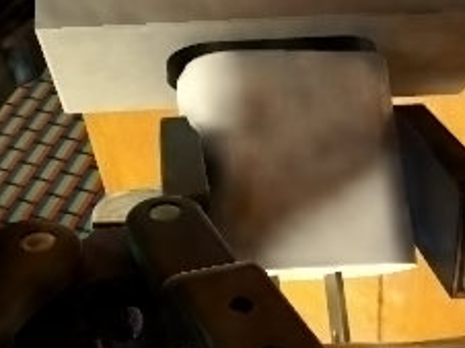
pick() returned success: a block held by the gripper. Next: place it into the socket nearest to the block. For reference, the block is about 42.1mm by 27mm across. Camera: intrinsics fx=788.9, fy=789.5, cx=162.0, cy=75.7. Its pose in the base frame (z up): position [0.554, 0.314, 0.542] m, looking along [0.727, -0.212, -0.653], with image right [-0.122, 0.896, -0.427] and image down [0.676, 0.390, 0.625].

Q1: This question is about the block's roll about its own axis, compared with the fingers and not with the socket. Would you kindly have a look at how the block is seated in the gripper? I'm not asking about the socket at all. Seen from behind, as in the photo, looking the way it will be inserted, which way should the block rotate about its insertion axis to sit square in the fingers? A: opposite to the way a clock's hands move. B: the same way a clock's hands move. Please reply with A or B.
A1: A

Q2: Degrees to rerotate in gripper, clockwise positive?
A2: -9.9°

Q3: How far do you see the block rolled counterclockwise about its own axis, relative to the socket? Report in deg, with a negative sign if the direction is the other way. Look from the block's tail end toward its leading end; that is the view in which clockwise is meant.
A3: -10.2

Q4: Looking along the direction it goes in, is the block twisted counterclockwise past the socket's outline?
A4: No.

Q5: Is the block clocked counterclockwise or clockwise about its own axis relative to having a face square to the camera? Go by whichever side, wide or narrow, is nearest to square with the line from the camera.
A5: Clockwise

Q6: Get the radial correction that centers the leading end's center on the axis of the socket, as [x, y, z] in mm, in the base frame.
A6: [0.4, -1.8, 0.9]

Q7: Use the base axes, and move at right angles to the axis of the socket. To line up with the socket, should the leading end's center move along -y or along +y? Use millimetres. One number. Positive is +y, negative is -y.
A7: -1.8

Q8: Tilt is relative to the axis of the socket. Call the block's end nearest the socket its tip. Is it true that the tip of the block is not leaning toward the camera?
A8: No

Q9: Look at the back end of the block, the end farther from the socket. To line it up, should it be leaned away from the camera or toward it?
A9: Toward it

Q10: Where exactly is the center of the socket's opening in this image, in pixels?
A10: (268, 67)

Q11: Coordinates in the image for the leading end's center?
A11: (279, 72)

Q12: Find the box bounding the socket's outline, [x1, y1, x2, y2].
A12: [166, 35, 376, 94]

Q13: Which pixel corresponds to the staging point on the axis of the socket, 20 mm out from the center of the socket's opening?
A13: (278, 157)

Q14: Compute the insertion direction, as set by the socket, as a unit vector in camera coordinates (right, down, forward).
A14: [-0.05, -0.92, 0.39]

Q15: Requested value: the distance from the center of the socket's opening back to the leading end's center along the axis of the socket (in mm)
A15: 1.5 mm

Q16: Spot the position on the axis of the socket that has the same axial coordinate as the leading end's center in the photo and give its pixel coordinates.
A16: (269, 73)

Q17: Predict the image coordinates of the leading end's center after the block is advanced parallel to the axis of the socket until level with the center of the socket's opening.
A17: (278, 66)
